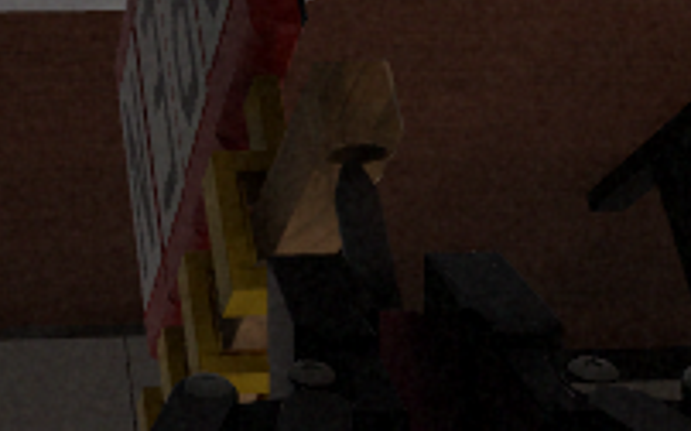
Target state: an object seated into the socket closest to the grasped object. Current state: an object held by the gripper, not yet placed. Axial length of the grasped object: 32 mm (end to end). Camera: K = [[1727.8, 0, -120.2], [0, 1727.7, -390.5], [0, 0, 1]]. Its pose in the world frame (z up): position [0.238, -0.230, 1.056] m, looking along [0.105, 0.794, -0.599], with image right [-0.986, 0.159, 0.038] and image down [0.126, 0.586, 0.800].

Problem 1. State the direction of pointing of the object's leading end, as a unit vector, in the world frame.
[-0.02, 0.09, -1.00]
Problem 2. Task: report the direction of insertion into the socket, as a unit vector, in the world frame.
[0.00, 0.00, -1.00]
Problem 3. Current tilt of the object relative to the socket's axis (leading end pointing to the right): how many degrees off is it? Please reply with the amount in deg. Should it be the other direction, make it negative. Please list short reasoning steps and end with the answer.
Leading end at (350, 162)
20 mm back along its center line: (383, 338)
If it were straight, that would be at (386, 342)
The difference has a component of 1.9 px to the left
At about 9.36 px/mm, that's 1.9 / 9.36 = 0.2 mm
Its rear end leans asin(0.2 / 20) = 1° that way, so its leading end points to the right
Answer: 1
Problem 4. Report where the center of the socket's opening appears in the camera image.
(356, 154)
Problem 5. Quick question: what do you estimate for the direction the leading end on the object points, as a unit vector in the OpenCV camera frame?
[0.00, -0.75, 0.67]
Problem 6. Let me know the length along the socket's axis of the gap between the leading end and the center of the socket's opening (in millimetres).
0.9
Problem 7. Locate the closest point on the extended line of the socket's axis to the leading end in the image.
(357, 161)
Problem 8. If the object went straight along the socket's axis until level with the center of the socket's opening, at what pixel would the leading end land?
(348, 154)
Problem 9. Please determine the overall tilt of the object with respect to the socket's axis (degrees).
5
